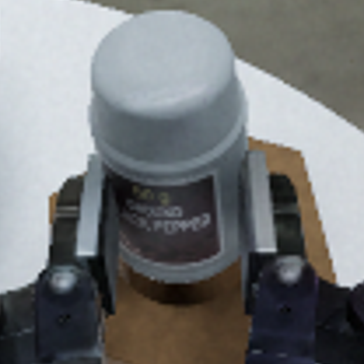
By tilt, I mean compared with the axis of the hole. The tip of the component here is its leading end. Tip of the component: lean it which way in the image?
Right
